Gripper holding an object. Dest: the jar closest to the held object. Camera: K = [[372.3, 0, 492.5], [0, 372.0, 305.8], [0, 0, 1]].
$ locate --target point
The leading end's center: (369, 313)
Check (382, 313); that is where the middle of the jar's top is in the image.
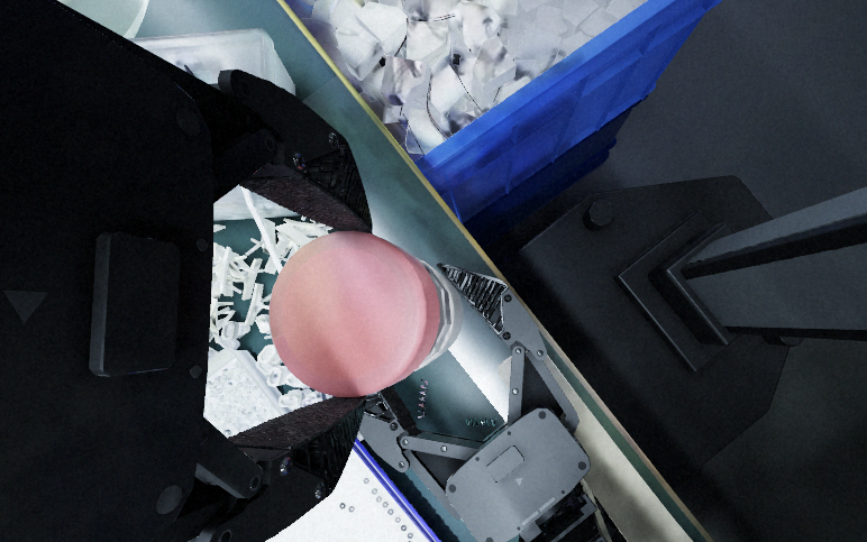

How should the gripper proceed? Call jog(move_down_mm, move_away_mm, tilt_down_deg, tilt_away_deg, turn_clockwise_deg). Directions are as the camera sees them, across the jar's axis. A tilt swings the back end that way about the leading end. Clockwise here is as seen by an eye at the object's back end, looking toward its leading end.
jog(-0.5, -5.1, -1, -8, 0)
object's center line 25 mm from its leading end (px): (344, 313)
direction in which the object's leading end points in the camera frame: [0.13, 0.03, 0.99]
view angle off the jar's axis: 16.1°
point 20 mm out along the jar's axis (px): (370, 313)
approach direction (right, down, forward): [-0.01, 0.04, 1.00]
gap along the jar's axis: 6.5 mm
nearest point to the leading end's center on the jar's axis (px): (378, 313)
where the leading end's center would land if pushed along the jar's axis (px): (372, 314)
